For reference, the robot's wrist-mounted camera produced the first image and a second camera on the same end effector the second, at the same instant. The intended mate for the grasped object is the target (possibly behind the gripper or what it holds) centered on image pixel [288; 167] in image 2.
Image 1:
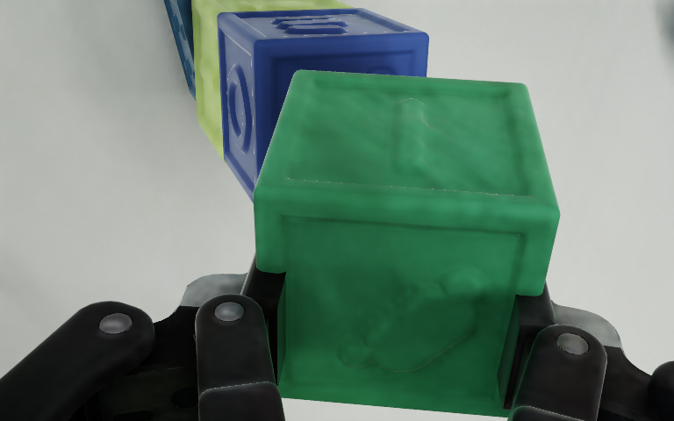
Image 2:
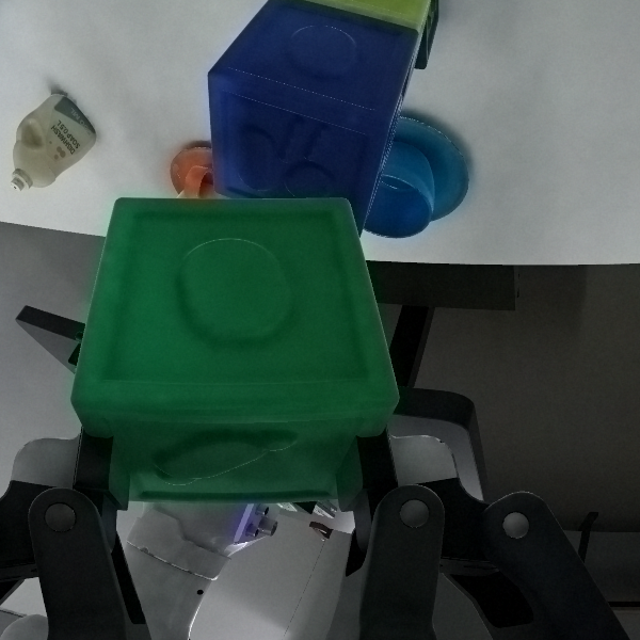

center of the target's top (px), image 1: (344, 125)
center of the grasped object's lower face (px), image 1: (401, 172)
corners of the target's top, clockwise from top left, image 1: (254, 40), (432, 32), (420, 197), (258, 217)
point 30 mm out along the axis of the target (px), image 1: (383, 158)
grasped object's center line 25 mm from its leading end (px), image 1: (399, 230)
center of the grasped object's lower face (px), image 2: (231, 273)
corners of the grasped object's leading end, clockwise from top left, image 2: (114, 193), (349, 194), (322, 331), (140, 331)
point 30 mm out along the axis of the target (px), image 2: (249, 241)
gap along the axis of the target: 41 mm
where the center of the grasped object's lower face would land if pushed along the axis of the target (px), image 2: (287, 167)
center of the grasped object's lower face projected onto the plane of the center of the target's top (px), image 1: (344, 125)

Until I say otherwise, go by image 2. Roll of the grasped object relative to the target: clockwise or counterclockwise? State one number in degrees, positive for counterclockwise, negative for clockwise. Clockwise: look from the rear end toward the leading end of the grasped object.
1

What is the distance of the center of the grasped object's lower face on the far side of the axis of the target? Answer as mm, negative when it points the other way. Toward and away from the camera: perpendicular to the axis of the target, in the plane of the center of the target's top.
0

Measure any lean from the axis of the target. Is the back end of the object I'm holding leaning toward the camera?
Yes.

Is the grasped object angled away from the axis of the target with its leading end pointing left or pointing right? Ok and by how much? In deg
21° left

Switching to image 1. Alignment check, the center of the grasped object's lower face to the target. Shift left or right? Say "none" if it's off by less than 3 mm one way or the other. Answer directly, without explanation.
none
